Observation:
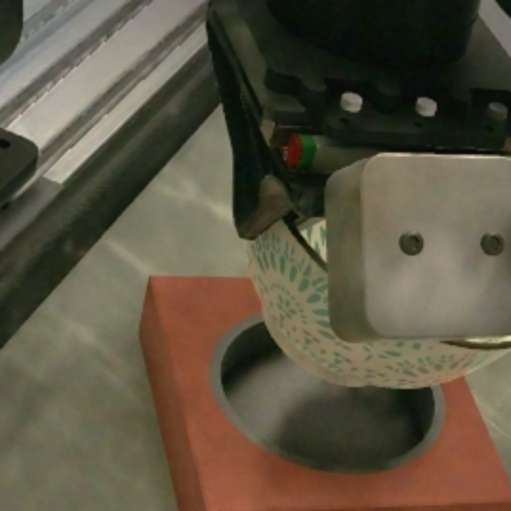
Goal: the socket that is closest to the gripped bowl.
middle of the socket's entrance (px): (329, 386)
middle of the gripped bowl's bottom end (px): (325, 330)
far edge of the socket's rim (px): (347, 321)
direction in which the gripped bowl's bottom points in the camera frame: [-0.53, 0.65, 0.55]
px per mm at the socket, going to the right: 2.7
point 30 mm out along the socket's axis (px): (347, 325)
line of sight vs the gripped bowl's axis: 53.2 deg
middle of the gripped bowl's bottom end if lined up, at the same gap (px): (341, 344)
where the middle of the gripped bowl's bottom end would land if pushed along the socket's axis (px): (313, 372)
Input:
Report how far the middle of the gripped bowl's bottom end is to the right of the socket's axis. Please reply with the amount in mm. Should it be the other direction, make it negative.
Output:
-7.0
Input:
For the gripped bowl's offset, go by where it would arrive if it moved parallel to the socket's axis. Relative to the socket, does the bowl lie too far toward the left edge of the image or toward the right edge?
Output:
It lies too far toward the left edge.
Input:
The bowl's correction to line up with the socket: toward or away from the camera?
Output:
Toward
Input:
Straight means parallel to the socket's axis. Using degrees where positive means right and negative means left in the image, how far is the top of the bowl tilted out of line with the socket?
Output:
16.9°
